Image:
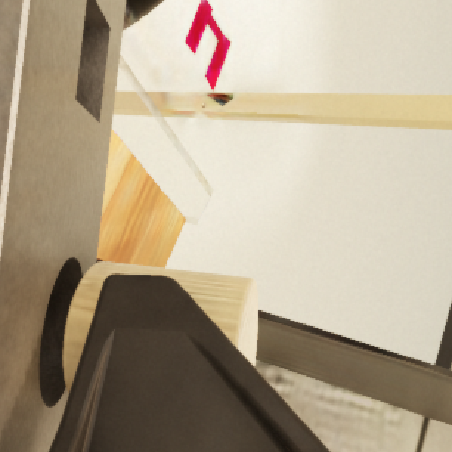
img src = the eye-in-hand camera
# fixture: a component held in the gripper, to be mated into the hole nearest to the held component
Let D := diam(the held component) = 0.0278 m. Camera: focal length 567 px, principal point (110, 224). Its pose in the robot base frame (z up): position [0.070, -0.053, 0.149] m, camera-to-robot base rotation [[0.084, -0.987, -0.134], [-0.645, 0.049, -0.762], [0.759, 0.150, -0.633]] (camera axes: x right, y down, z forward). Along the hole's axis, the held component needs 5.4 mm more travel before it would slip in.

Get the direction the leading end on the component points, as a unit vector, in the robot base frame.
[-0.05, 0.32, -0.95]
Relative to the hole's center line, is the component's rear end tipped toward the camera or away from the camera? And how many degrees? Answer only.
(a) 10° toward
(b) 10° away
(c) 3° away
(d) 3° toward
a
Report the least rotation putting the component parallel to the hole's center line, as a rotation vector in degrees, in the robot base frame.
[10, -3, -1]
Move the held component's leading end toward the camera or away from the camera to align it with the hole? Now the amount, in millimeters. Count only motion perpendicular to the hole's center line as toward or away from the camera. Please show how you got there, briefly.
Leading end at (93, 332), hole at (63, 330)
Gap along the axis ≈ 5.4 mm
Pushed straight in, it lands at (66, 328)
Its miss has a component of 2.4 px away from the camera
Scale that way ≈ 1.27 px/mm
Offset = 2.4 / 1.27 = 1.9 mm
So: 1.9 mm toward
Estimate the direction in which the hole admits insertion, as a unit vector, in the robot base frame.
[0.00, 0.48, -0.88]
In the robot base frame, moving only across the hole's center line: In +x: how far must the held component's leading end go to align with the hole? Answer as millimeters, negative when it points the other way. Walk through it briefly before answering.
Move down in the image ≈ 0.6 mm, along [-0.94, 0.29, 0.16]
Move away from the camera ≈ -1.9 mm, along [-0.33, -0.83, -0.45]
x: 0.6 × -0.94 + -1.9 × -0.33 = 0.1 mm
So: +0.1
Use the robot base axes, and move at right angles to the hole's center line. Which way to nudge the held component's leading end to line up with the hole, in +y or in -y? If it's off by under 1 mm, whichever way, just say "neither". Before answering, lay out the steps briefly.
Move down in the image ≈ 0.6 mm, along [-0.94, 0.29, 0.16]
Move away from the camera ≈ -1.9 mm, along [-0.33, -0.83, -0.45]
y: 0.6 × 0.29 + -1.9 × -0.83 = 1.8 mm
So: +y
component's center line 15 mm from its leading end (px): (167, 344)
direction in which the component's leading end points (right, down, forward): [-0.93, -0.08, 0.36]
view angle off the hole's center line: 76°
